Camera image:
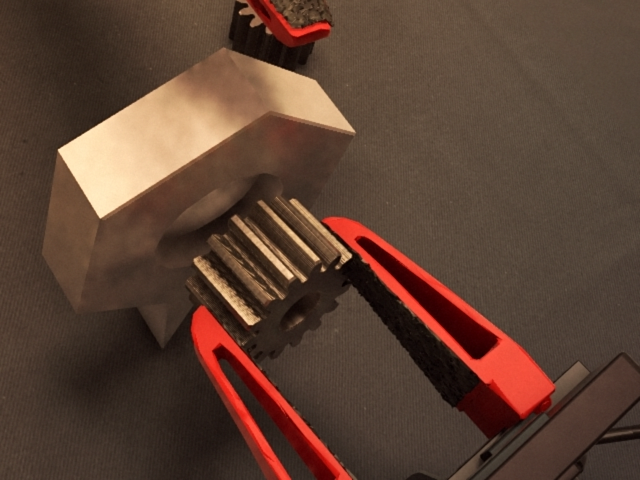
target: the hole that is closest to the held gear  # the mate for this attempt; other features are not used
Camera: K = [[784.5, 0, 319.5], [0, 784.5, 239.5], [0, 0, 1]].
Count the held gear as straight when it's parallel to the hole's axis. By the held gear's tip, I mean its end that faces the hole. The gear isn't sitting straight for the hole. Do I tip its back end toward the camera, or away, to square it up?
Away

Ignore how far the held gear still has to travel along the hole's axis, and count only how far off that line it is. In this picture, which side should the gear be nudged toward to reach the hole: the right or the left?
It should be nudged toward the left.

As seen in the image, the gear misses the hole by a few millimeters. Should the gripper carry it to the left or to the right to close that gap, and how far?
To the left, 1.2 mm

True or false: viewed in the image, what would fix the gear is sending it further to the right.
False

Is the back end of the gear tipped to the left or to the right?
right

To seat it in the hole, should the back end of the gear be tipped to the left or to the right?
left

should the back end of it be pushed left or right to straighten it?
left

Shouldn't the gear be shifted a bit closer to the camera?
No
